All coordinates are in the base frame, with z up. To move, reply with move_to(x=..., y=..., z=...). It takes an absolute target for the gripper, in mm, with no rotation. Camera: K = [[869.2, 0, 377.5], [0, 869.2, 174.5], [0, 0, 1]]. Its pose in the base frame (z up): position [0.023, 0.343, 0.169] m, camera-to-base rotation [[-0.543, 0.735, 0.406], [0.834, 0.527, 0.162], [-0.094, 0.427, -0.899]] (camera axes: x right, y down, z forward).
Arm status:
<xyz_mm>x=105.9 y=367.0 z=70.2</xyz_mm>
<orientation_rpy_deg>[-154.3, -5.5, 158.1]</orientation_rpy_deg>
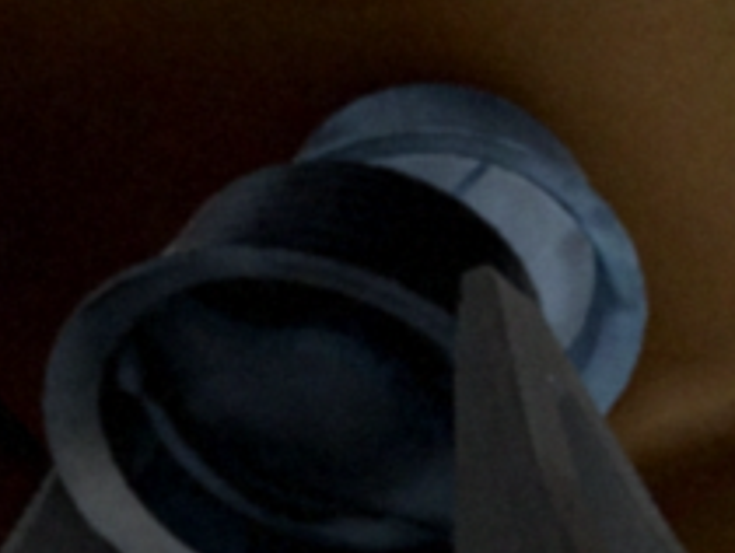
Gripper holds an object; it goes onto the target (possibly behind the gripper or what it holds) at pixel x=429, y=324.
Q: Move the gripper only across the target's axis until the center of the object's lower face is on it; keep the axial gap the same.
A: move_to(x=101.2, y=378.9, z=70.2)
